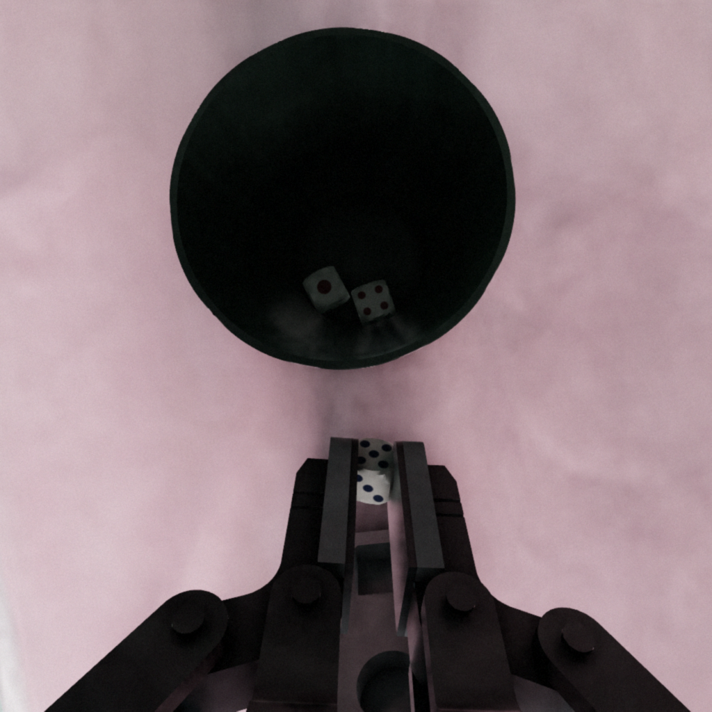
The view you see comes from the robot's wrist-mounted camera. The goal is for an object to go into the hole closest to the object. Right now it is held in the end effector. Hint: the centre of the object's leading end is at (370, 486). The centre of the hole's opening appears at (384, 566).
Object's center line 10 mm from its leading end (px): (373, 458)
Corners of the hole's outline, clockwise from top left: (354, 545), (410, 540), (416, 589), (355, 595)
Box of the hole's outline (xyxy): [354, 540, 416, 595]
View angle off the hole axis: 38 degrees
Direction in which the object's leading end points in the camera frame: [-0.06, 0.82, 0.57]
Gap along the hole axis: 33.1 mm
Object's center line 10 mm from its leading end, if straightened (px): (365, 456)
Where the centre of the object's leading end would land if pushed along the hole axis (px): (384, 572)
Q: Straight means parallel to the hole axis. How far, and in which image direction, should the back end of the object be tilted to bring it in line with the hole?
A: 11° to the left
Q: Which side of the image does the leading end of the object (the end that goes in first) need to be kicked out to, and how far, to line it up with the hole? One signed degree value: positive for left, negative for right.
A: -11°
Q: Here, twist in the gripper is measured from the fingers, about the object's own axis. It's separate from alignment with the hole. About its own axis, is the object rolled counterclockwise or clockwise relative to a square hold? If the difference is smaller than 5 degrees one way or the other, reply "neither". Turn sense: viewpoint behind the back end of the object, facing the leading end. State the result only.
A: Clockwise
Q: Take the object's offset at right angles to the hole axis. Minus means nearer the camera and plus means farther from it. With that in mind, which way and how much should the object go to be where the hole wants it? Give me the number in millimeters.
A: +1.8 mm
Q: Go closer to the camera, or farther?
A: Farther.
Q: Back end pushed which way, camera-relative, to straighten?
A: Away from the camera.
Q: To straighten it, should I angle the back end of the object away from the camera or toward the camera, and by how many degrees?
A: Away from the camera, 5 degrees
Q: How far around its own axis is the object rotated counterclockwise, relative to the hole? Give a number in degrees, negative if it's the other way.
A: -12
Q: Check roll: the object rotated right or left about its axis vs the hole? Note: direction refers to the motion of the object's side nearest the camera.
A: Left
